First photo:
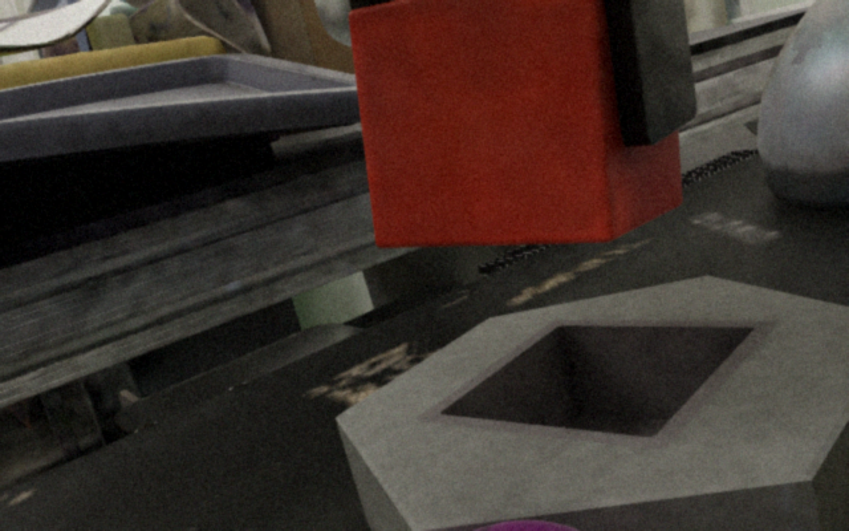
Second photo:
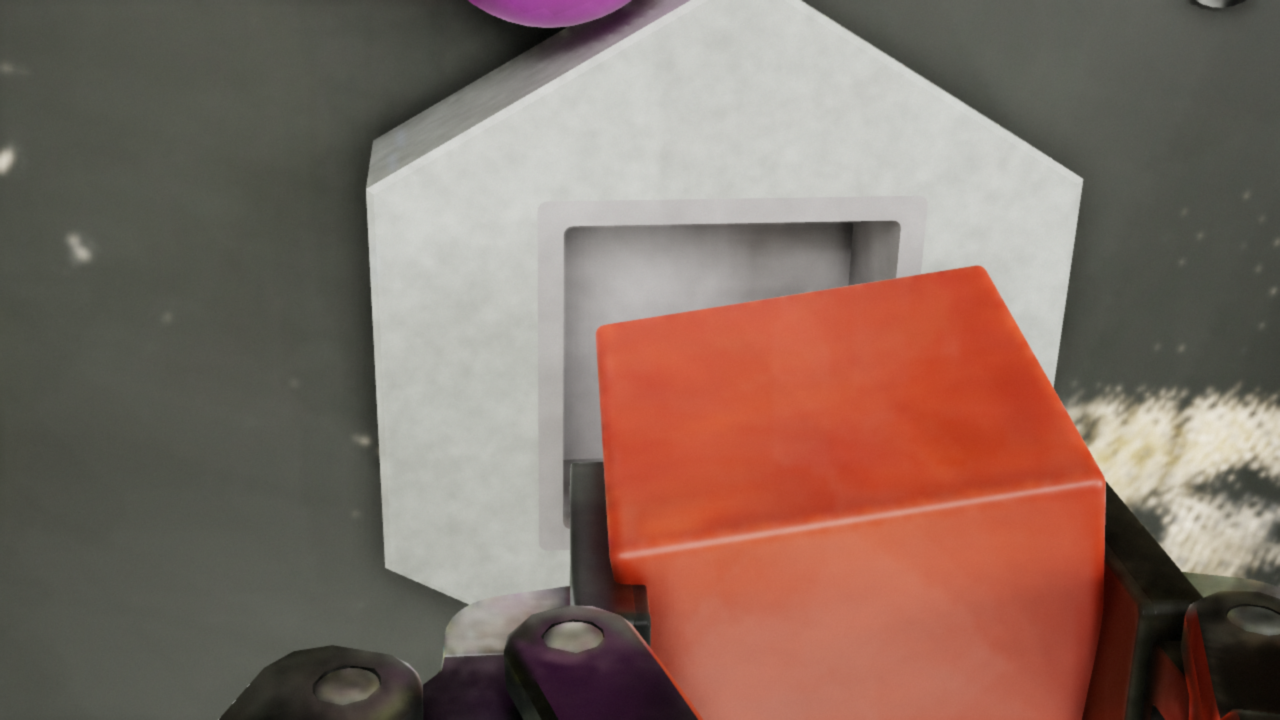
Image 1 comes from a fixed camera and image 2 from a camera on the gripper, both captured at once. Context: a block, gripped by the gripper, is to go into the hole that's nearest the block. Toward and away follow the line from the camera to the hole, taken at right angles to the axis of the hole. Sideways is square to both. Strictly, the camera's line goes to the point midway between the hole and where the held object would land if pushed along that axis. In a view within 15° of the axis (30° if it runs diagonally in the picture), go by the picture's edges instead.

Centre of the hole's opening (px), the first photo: [596, 370]
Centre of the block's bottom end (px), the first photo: [535, 226]
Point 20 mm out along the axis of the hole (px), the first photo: [576, 280]
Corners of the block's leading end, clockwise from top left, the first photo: [373, 249], [484, 215], [684, 205], [611, 243]
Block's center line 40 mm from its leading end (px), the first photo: [517, 19]
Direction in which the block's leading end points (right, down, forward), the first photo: [0.11, 0.98, 0.16]
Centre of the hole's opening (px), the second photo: [727, 379]
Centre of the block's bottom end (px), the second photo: [805, 449]
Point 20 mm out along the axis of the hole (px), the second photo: [755, 437]
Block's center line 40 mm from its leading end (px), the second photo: [866, 669]
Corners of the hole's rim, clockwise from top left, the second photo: [563, 226], [901, 220], [873, 515], [563, 529]
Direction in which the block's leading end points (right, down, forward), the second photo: [-0.06, -0.51, 0.86]
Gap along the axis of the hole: 33.1 mm
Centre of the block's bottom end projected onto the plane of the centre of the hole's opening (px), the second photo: [752, 351]
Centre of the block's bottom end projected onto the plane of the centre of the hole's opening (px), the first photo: [571, 378]

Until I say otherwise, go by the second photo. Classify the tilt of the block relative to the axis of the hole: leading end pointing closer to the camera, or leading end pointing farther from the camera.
Closer

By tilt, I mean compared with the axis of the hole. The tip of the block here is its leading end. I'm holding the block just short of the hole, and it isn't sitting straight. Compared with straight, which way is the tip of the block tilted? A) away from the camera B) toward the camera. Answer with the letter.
B

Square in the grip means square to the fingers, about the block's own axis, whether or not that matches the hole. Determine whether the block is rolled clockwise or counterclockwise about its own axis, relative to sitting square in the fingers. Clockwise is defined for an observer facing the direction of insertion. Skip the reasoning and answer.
Counterclockwise

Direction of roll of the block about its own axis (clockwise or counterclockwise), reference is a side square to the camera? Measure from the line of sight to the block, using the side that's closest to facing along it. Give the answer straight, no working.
Clockwise

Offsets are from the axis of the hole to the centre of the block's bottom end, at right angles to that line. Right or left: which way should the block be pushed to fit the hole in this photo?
It should be pushed to the left.

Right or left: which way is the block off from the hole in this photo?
It's off to the right.

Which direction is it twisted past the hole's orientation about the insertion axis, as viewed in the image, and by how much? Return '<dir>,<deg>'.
counterclockwise,10.6

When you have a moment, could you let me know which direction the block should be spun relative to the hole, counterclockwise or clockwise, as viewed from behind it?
Clockwise

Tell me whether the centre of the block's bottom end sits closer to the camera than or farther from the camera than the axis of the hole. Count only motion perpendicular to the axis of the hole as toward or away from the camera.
Closer

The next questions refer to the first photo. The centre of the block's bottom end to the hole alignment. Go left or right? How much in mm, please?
Right, 5.4 mm

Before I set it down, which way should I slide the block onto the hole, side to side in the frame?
Right
